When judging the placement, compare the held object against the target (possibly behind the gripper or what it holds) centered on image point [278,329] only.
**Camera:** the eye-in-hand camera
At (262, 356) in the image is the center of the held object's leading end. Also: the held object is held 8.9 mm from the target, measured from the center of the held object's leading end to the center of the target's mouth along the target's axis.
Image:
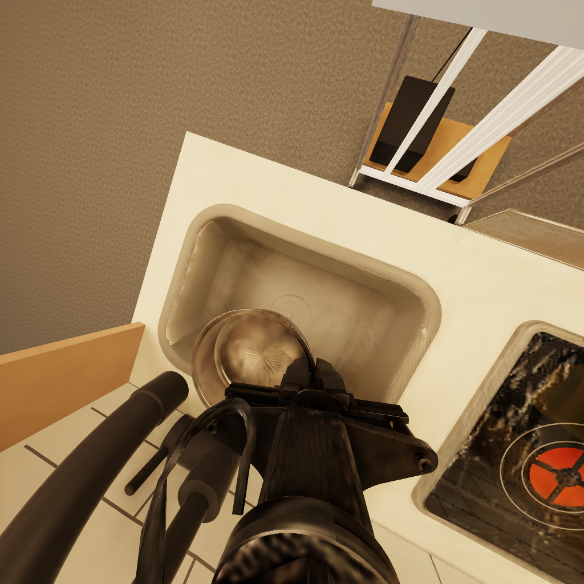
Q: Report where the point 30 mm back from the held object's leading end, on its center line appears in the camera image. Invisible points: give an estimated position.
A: (249, 374)
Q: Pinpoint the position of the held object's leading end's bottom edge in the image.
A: (263, 400)
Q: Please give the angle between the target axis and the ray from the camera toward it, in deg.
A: 22°
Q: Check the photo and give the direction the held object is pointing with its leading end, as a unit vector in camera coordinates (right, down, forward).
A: [0.16, -0.09, 0.98]
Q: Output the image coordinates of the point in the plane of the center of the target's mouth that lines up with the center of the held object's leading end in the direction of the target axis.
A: (265, 352)
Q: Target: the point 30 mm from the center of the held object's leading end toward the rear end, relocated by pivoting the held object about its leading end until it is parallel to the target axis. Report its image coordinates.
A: (249, 374)
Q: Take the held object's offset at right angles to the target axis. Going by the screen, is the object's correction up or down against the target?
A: The correction is up on the screen.
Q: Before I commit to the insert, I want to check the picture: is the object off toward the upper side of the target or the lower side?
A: It's off toward the lower side in the picture.
